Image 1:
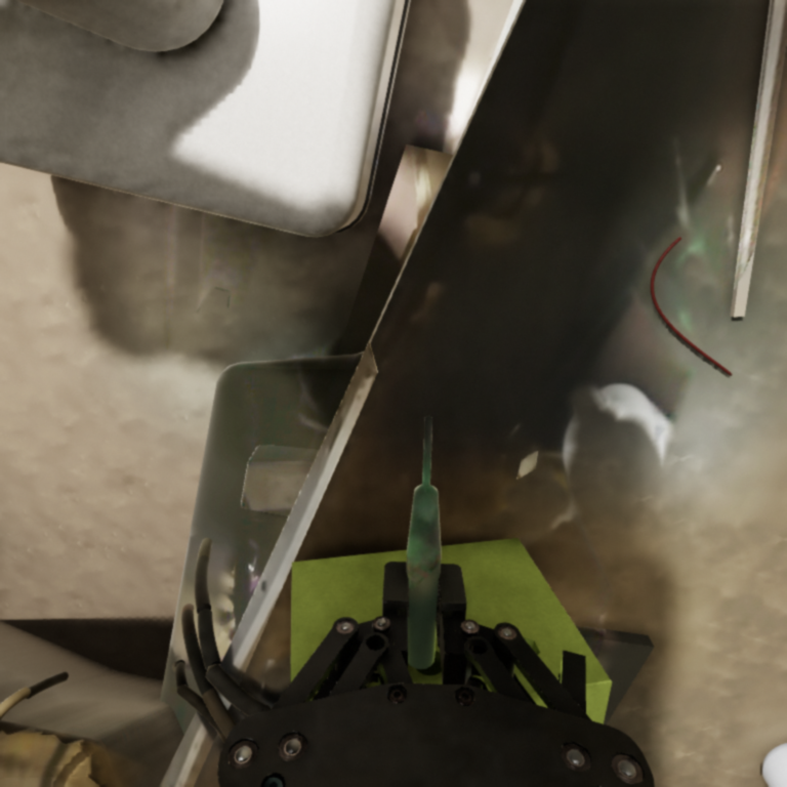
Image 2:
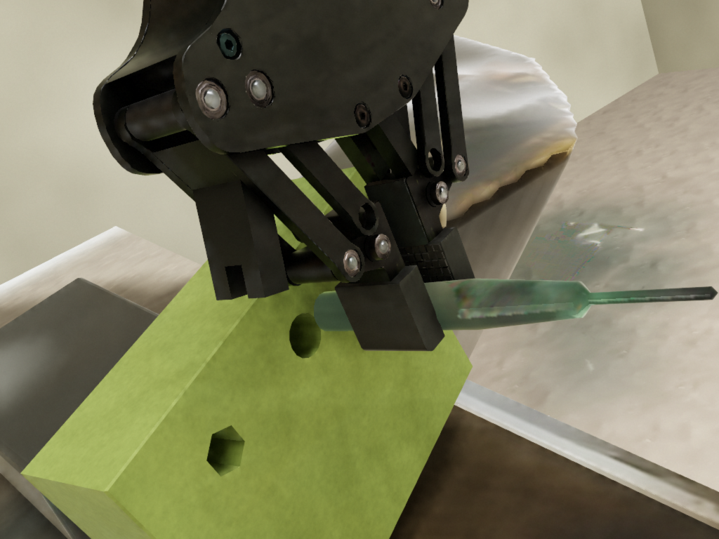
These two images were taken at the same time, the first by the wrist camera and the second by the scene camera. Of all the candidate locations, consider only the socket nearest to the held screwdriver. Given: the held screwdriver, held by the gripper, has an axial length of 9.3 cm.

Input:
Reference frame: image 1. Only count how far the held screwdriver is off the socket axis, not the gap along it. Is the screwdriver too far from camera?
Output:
No
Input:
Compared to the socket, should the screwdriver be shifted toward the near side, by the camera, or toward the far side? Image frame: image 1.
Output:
Toward the far side, 5.1 mm.
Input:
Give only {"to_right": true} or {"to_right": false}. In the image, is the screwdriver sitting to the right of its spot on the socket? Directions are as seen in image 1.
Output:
{"to_right": false}
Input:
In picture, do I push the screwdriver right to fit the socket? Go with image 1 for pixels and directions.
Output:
Yes
